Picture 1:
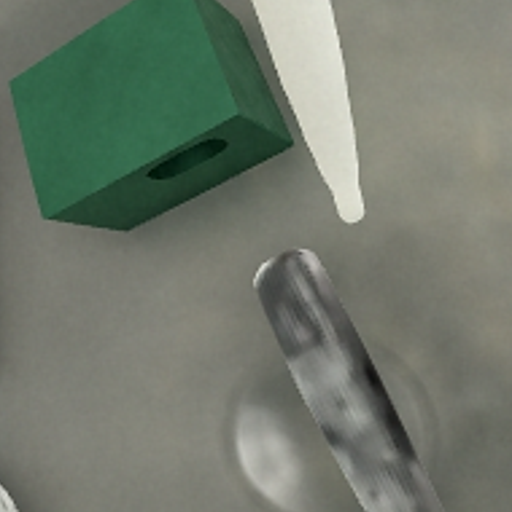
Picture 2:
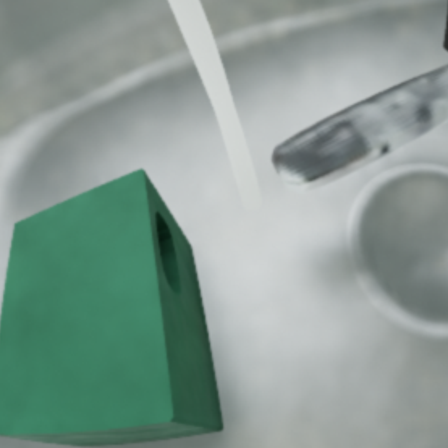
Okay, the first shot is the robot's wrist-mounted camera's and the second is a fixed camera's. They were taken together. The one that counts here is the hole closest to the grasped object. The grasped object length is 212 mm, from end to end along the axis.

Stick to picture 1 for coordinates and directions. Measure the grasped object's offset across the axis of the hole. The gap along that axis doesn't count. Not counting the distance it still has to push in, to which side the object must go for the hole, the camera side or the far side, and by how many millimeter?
To the far side, 4 mm.
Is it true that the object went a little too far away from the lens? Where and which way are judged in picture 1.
No
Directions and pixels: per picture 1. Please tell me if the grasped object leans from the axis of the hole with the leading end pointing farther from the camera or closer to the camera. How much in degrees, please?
farther, 7°
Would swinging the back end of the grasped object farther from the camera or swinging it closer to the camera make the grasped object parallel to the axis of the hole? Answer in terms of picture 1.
farther
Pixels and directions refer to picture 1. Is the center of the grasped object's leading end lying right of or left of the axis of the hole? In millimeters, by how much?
right, 11 mm
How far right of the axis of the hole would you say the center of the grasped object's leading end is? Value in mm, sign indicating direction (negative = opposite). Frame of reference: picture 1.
11
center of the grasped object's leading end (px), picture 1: (278, 257)
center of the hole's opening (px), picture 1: (187, 159)
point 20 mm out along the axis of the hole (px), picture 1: (216, 236)
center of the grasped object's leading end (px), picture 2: (278, 173)
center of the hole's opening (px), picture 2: (168, 252)
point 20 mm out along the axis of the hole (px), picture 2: (251, 224)
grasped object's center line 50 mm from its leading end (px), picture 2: (433, 97)
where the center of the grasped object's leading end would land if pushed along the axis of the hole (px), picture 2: (162, 214)
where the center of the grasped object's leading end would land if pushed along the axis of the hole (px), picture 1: (229, 137)
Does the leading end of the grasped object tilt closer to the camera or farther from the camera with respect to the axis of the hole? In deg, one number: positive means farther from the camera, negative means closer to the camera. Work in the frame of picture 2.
2
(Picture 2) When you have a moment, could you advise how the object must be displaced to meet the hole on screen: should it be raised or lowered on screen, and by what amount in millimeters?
Lowered, 9 mm
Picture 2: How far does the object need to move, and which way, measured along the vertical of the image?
9 mm toward the bottom
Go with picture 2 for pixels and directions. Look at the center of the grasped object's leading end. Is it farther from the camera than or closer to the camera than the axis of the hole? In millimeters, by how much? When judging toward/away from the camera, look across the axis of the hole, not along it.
farther, 8 mm
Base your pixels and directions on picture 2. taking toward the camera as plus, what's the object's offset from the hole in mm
-8 mm
